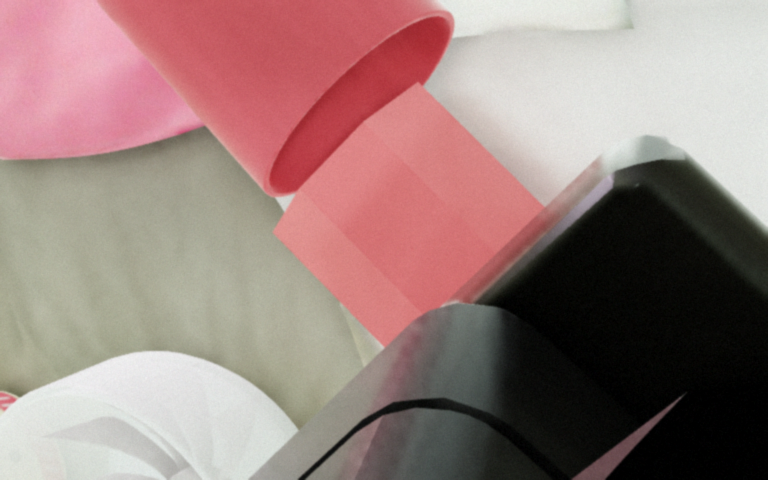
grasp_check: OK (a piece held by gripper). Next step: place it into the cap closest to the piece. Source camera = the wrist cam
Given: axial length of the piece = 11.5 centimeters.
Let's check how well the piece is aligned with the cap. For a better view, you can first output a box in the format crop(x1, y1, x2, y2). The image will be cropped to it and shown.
crop(170, 0, 580, 410)
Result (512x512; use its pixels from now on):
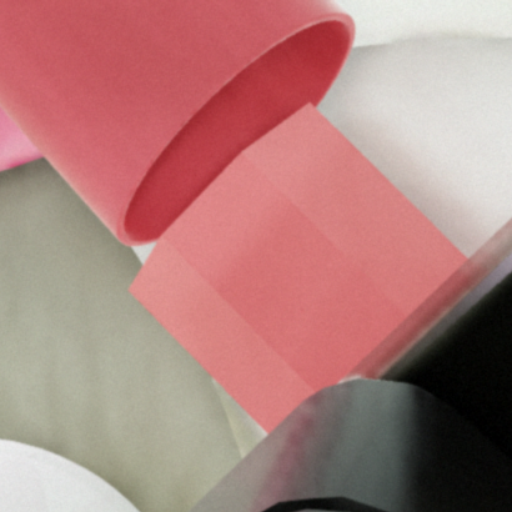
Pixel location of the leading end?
(227, 200)
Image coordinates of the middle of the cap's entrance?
(239, 136)
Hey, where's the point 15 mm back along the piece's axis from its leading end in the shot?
(327, 301)
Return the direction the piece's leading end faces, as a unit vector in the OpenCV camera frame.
[-0.70, -0.71, 0.08]
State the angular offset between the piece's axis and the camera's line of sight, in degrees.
81°
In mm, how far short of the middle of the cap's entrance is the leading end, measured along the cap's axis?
4 mm
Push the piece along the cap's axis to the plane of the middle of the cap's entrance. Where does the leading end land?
(200, 171)
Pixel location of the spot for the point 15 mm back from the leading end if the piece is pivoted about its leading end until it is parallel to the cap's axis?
(324, 303)
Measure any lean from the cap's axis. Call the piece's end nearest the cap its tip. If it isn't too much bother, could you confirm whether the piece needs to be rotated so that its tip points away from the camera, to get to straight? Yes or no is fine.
Yes
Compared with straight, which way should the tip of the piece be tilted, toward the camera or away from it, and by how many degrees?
Away from the camera, 4°
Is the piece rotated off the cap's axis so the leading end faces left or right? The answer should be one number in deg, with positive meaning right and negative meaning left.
-1
